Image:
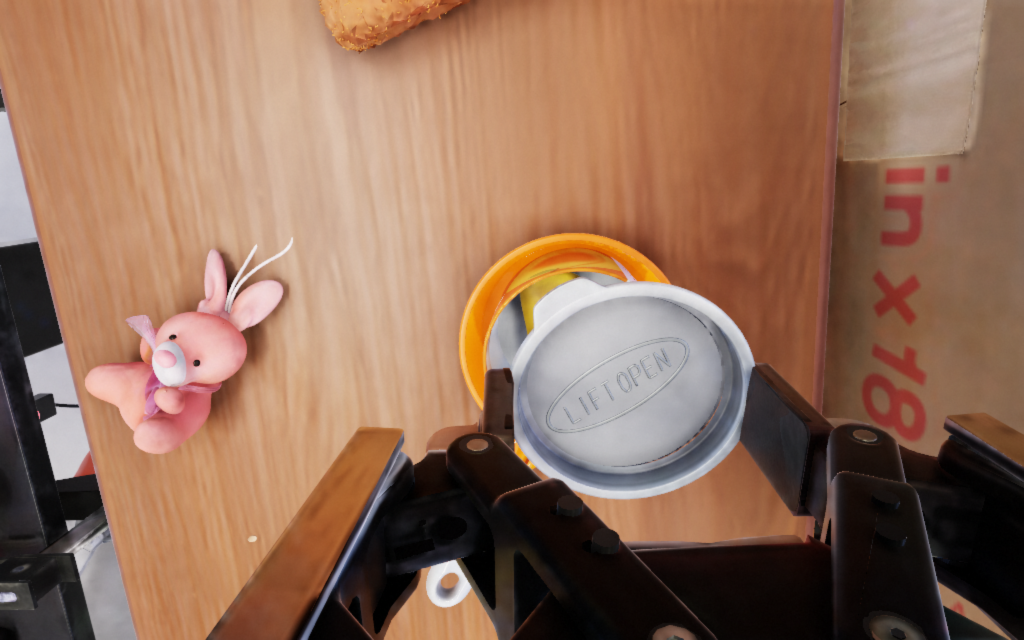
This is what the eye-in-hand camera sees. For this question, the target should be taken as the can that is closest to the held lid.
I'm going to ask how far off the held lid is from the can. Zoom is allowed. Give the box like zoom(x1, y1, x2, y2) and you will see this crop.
zoom(320, 100, 810, 590)
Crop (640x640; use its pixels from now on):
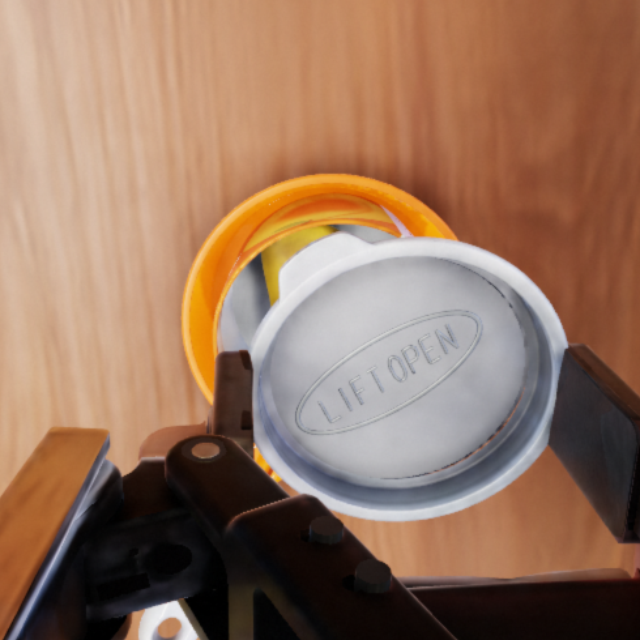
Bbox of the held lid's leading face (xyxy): [256, 238, 539, 485]
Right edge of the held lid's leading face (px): (538, 335)
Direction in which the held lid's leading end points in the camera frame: [-0.01, -0.40, 0.92]
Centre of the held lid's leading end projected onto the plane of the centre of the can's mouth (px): (380, 324)
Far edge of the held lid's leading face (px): (424, 481)
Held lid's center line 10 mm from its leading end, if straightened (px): (403, 387)
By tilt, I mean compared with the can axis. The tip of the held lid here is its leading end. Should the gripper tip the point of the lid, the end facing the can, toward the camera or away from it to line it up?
Away from it
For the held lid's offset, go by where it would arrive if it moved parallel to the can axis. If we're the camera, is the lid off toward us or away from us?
toward us
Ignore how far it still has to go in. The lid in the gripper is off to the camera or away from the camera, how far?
To the camera, 1.3 mm.
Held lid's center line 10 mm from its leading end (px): (406, 395)
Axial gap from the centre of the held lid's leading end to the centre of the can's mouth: 34.8 mm
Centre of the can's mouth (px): (336, 340)
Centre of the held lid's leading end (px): (397, 370)
